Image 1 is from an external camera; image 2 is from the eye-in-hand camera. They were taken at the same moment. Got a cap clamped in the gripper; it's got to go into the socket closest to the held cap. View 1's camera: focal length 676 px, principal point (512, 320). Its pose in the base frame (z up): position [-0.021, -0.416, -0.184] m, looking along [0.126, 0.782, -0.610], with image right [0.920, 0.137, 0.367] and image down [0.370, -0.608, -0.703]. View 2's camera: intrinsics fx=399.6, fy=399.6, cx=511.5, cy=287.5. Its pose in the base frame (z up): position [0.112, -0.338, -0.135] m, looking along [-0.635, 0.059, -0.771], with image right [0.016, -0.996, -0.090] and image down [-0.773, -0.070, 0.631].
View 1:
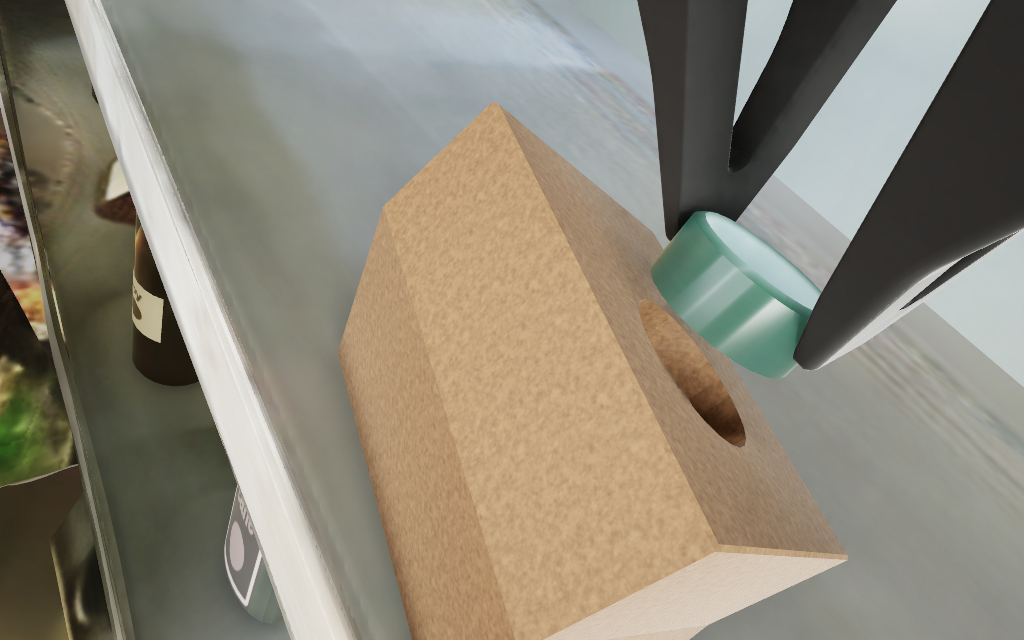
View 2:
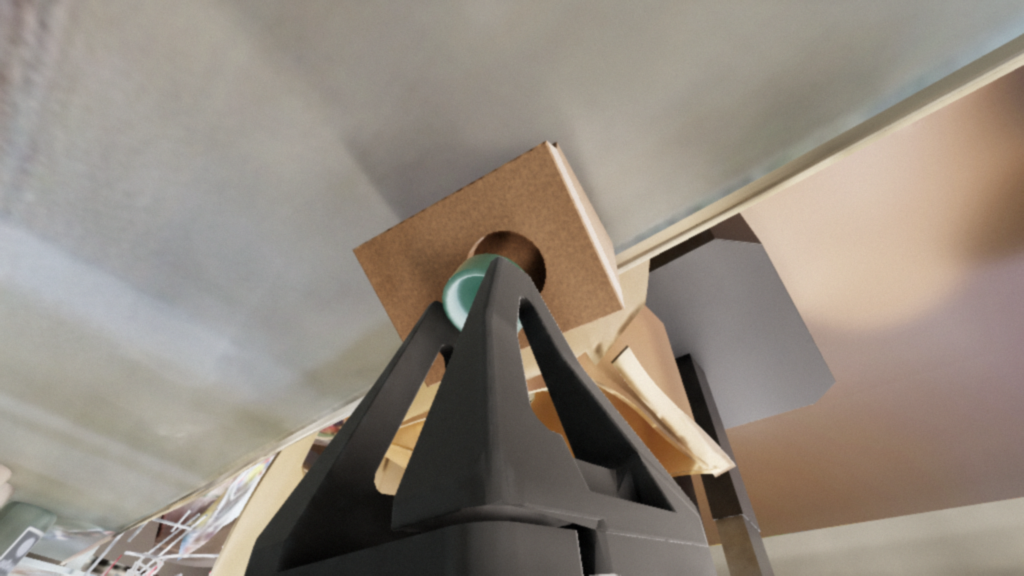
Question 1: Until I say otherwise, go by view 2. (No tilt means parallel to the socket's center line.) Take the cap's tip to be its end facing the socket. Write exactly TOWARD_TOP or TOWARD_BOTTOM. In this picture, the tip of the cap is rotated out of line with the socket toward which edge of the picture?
TOWARD_TOP
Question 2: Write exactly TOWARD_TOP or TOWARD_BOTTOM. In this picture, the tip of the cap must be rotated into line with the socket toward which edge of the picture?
TOWARD_BOTTOM
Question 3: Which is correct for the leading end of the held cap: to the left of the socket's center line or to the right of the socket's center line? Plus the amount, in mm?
2.1 mm left
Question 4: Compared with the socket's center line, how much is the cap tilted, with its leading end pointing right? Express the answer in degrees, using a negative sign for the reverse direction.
2
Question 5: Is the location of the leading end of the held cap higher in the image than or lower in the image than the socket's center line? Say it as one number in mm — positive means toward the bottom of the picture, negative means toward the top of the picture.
4.7
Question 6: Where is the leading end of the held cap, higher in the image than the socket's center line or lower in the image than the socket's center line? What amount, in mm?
4.7 mm lower
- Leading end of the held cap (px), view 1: (718, 316)
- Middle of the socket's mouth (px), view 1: (692, 369)
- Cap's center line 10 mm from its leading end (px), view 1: (760, 271)
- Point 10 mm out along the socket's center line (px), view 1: (743, 337)
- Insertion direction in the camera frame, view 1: [-0.73, 0.56, 0.39]
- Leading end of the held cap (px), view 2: (492, 290)
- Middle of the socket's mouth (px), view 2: (504, 272)
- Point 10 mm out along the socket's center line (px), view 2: (498, 278)
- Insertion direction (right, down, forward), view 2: [0.21, -0.24, 0.95]
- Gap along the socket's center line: 8.9 mm
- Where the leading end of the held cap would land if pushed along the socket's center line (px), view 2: (499, 284)
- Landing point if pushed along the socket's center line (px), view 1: (674, 346)
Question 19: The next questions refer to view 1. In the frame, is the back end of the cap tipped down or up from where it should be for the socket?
up
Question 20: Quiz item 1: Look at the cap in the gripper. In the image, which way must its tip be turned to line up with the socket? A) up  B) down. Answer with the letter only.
A
